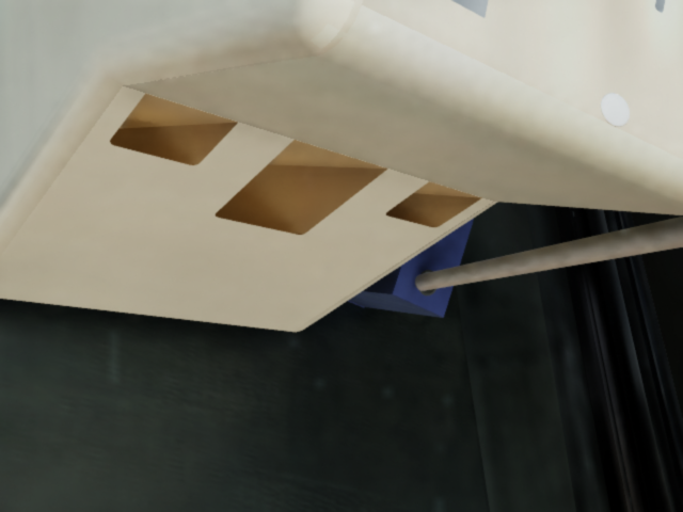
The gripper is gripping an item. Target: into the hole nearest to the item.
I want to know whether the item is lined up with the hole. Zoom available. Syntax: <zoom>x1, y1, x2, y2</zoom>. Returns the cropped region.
<zoom>370, 200, 530, 360</zoom>
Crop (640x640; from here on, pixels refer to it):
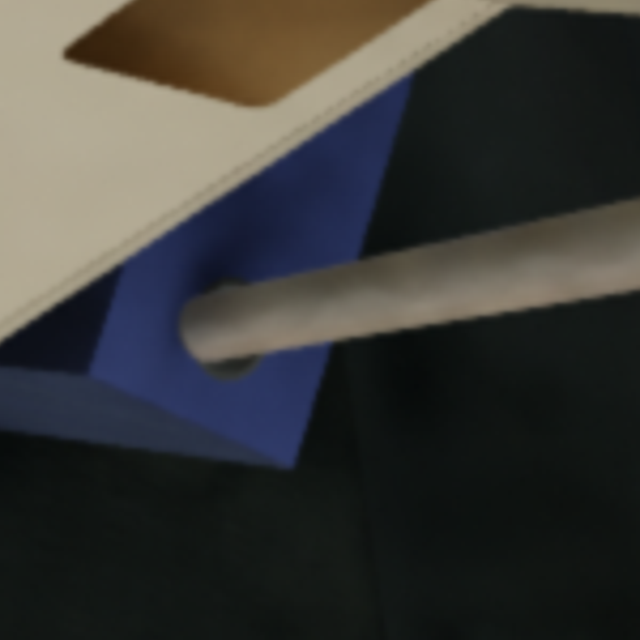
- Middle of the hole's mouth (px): (230, 329)
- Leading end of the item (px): (193, 330)
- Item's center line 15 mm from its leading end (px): (403, 289)
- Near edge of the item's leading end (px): (169, 328)
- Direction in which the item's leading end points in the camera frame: [-0.63, 0.17, 0.76]
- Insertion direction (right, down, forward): [-0.54, -0.02, 0.84]
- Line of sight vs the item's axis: 46°
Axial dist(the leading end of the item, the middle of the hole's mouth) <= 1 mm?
Yes
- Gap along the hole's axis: 0.4 mm
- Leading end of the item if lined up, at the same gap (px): (234, 329)
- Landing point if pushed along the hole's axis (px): (189, 330)
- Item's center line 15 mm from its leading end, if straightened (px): (381, 346)
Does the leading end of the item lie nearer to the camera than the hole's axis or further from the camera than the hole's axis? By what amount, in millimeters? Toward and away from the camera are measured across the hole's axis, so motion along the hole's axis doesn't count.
2.9 mm nearer
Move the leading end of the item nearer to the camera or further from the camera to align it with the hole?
Further
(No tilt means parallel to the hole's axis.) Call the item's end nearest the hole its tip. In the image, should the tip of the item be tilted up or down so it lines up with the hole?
up
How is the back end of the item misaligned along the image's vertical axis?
Tilted up
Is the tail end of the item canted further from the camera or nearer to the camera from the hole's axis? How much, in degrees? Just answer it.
6° further
